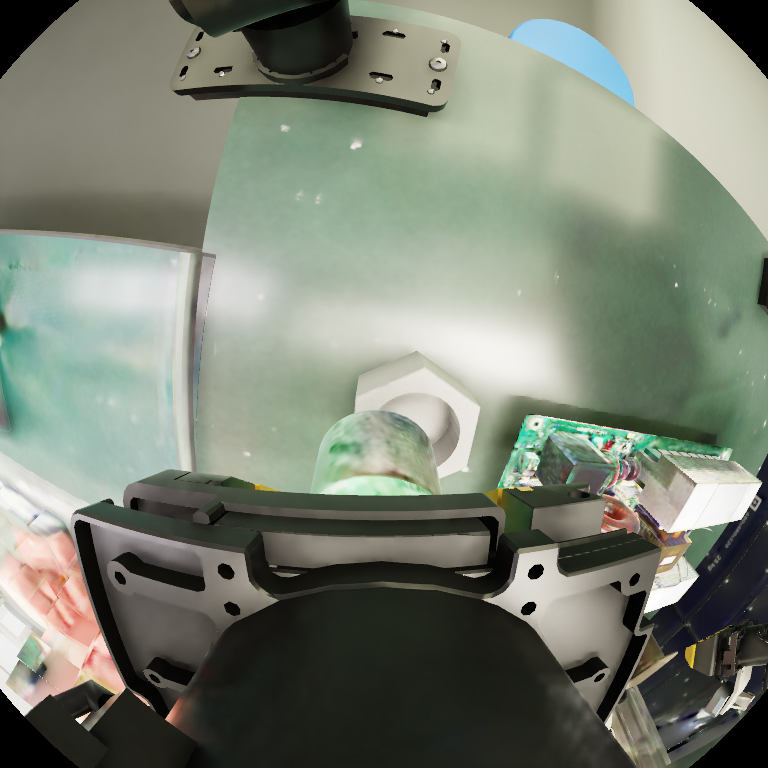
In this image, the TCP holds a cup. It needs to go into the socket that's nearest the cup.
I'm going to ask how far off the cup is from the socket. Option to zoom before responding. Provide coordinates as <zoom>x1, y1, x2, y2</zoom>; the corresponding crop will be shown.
<zoom>230, 270, 540, 580</zoom>
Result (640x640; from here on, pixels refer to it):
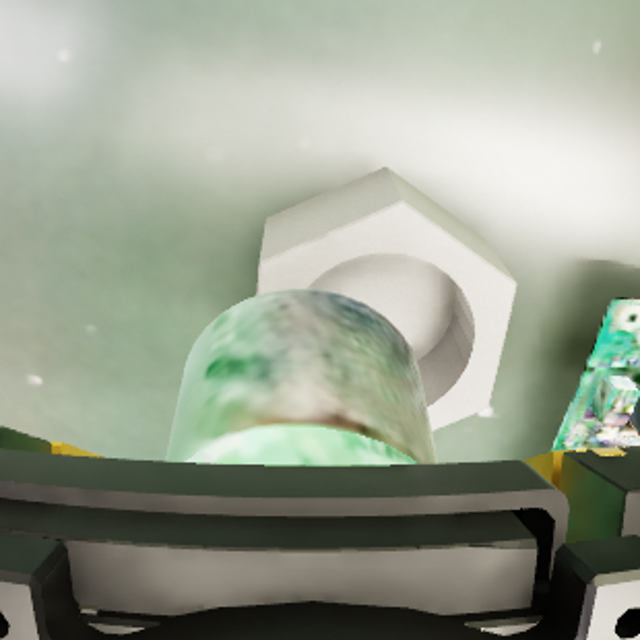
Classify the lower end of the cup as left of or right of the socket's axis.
Left
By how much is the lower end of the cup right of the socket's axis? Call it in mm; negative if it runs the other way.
-23.0
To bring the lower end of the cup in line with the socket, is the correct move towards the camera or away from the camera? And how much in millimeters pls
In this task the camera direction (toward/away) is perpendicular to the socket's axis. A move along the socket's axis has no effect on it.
14.3 mm away
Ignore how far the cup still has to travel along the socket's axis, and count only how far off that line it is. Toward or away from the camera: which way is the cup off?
Toward the camera
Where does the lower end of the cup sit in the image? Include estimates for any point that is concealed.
(301, 393)
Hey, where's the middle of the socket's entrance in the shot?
(381, 342)
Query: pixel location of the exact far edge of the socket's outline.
(388, 420)
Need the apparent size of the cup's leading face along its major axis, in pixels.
236
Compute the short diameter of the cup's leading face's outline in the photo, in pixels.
194
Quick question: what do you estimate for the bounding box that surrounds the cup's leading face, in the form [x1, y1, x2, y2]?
[183, 286, 419, 481]
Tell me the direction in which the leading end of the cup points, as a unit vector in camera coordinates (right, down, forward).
[-0.02, -0.36, 0.93]
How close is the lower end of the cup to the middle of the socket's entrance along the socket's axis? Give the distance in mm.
47.0 mm
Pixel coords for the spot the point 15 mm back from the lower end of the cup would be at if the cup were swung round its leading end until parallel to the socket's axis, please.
(301, 428)
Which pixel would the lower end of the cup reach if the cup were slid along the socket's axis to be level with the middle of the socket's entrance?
(301, 309)
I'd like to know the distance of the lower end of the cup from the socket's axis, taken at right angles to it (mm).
27.1
